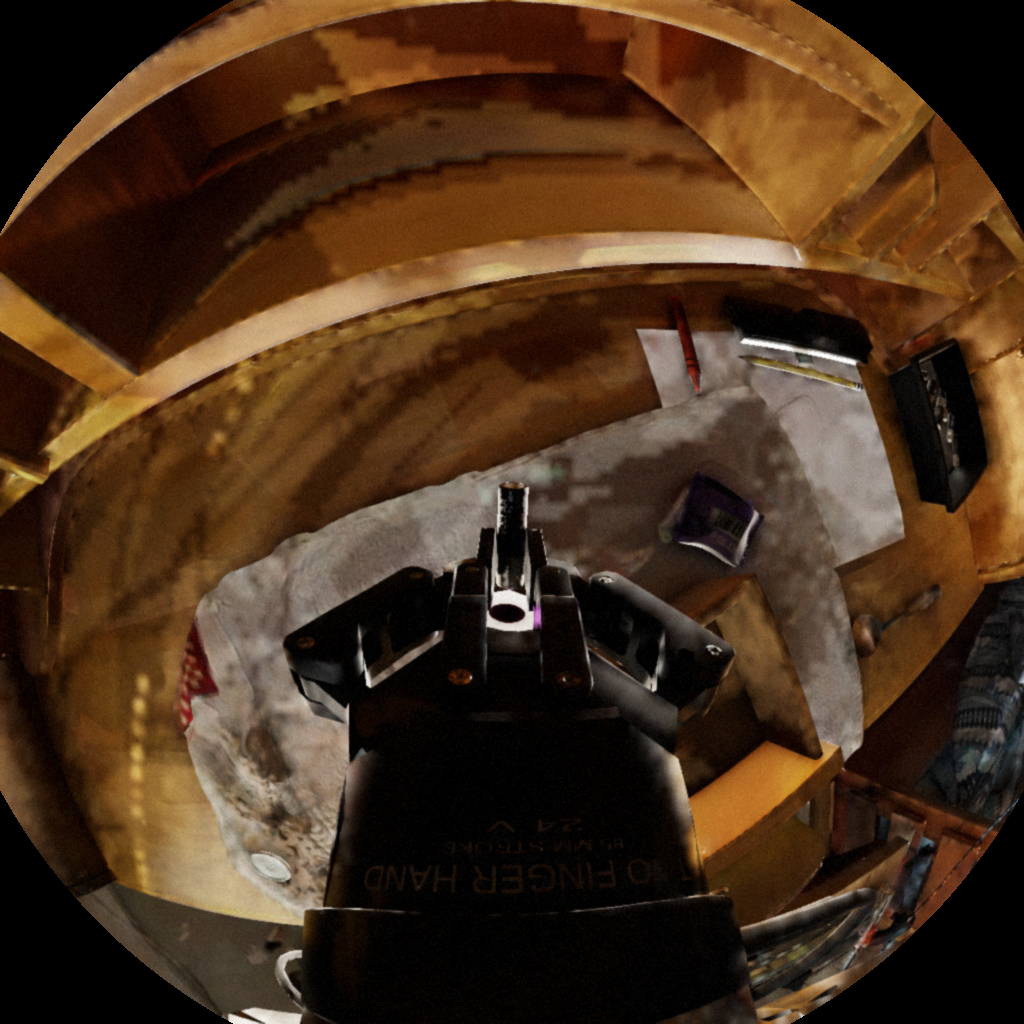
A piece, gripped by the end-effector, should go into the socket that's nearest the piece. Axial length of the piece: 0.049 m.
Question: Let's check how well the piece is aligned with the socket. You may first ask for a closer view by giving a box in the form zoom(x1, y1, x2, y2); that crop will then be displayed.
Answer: zoom(400, 440, 610, 650)
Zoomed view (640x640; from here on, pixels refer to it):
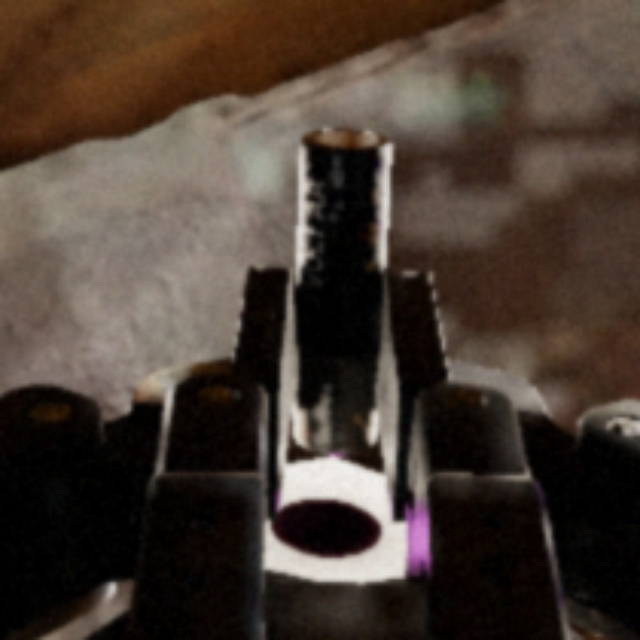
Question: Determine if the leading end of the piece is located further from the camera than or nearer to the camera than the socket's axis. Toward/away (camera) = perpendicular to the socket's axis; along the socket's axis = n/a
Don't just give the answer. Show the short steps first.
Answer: Leading end at (334, 443), socket at (326, 527)
Gap along the axis ≈ 16.5 mm
Pushed straight in, it lands at (325, 532)
Its miss has a component of 5.4 px nearer to the camera
Scale that way ≈ 3.07 px/mm
Offset = 5.4 / 3.07 = 1.8 mm
Answer: nearer
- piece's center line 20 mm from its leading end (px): (343, 326)
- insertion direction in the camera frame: [-0.09, 0.96, 0.28]
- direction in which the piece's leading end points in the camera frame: [-0.07, 0.95, 0.29]
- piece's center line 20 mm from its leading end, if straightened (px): (345, 325)
